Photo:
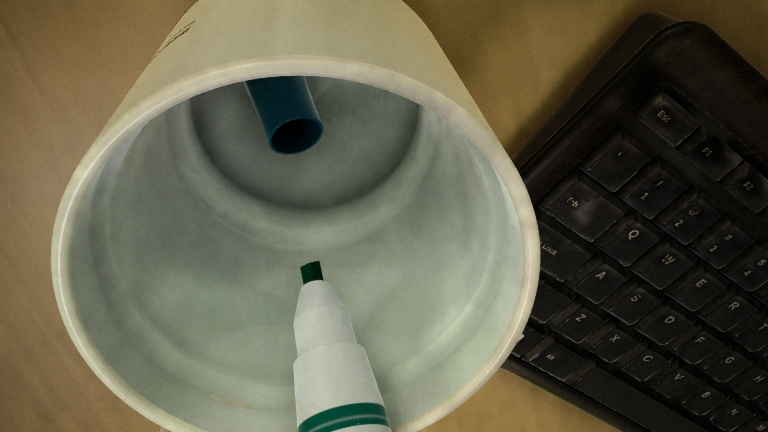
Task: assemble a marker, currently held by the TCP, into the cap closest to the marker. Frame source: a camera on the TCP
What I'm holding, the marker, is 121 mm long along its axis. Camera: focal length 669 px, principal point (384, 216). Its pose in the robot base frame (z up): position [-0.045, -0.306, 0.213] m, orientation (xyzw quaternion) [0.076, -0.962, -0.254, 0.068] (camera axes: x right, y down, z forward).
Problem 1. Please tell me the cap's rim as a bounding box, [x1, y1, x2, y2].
[271, 118, 320, 152]
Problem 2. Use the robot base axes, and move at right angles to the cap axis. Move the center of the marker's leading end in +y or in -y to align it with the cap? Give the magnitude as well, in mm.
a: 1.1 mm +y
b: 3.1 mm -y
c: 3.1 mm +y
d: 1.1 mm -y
b
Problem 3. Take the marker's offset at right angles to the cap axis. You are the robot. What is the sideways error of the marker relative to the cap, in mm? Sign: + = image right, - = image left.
-7.1 mm
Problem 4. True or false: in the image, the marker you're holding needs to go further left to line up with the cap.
False
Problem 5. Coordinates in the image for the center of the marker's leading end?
(310, 260)
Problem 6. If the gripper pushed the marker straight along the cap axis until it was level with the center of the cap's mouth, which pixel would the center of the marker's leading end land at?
(269, 145)
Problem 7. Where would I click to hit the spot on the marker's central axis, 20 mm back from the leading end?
(327, 339)
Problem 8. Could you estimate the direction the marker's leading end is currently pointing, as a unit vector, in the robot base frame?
[0.23, -0.39, -0.89]
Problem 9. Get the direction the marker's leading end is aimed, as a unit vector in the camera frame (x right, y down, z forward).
[-0.23, -0.80, 0.55]
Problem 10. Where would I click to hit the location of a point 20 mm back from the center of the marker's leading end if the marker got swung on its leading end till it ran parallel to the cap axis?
(339, 338)
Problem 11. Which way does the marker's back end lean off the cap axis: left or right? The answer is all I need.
left
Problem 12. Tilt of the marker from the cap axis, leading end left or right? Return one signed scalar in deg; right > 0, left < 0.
7
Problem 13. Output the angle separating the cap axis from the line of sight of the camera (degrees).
52
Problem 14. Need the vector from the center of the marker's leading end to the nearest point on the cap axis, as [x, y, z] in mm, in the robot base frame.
[-6.3, -3.1, -1.2]
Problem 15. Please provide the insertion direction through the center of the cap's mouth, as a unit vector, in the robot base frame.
[0.35, -0.40, -0.85]
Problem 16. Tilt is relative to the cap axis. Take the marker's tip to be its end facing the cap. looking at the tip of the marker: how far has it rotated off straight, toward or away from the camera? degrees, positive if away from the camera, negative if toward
+4°
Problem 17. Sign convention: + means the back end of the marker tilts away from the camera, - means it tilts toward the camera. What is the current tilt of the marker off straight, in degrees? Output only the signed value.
-4
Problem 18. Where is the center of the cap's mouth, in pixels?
(296, 136)
